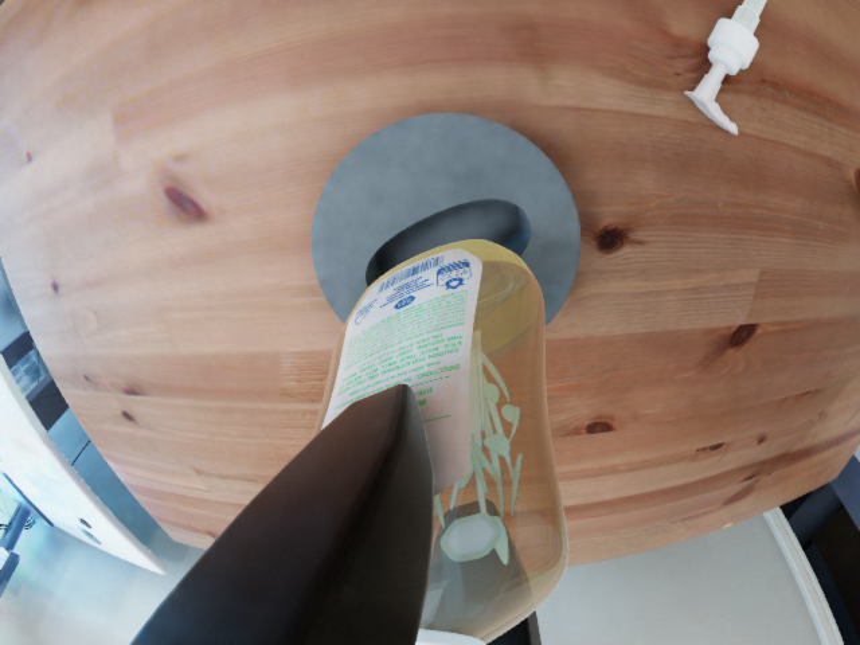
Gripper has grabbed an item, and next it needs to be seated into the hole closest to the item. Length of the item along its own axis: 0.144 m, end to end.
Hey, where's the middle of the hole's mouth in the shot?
[446, 255]
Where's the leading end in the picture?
[436, 291]
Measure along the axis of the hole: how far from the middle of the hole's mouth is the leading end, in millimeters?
14 mm
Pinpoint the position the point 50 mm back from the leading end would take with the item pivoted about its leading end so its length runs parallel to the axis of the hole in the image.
[433, 362]
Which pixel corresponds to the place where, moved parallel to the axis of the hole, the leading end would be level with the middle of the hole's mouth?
[436, 278]
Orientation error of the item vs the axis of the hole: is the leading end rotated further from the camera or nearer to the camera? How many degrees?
nearer, 1 degree
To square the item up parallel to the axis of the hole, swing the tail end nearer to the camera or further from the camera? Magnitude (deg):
nearer, 1 degree
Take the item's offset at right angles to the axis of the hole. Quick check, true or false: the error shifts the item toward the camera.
False
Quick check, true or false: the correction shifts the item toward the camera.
True
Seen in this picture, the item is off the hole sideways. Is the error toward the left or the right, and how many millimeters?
Toward the left, 4 mm
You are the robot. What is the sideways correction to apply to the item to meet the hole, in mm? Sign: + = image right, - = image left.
+4 mm
